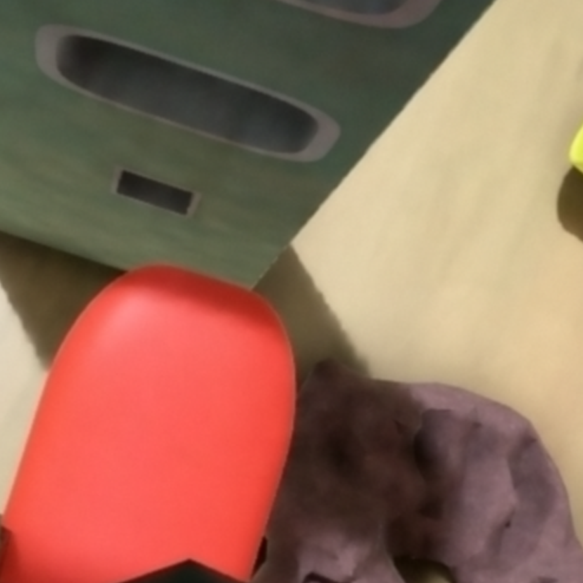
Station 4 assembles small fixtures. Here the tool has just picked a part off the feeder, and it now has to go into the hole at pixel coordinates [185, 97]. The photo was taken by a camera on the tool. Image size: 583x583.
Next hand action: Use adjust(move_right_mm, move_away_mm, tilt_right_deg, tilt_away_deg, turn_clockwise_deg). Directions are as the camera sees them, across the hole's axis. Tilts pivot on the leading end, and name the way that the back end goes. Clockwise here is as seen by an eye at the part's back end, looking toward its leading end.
adjust(-11.1, -13.6, 0, -13, 0)
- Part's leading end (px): [209, 277]
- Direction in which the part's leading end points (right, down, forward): [0.29, -0.95, -0.14]
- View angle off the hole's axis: 67°
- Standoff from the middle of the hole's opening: 20.2 mm
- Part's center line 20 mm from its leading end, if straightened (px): [171, 401]
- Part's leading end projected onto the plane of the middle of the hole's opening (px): [246, 154]
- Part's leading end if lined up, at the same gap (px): [144, 230]
